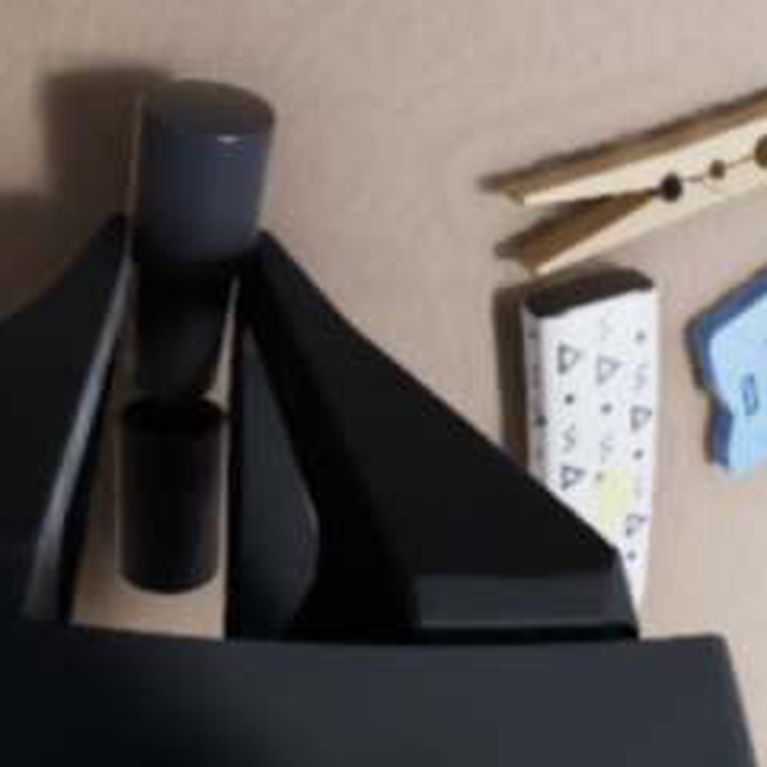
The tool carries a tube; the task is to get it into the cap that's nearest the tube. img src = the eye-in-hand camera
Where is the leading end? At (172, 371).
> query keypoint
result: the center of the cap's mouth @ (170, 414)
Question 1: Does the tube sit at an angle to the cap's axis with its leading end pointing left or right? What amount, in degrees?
left, 6 deg
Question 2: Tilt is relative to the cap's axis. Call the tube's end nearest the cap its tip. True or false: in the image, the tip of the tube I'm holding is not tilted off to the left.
False
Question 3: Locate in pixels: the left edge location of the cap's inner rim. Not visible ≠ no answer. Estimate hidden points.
(120, 413)
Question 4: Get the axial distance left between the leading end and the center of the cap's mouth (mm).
7.3 mm
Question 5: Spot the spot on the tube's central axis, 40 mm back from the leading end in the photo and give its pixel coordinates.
(205, 130)
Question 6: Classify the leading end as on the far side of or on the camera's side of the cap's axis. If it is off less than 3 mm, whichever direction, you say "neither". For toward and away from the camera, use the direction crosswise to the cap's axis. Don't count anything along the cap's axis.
neither
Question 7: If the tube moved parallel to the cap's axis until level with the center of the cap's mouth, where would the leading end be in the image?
(172, 414)
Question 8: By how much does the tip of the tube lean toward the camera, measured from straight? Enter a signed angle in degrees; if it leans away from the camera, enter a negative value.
-17°
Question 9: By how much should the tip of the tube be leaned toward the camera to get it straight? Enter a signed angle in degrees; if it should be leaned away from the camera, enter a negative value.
17°
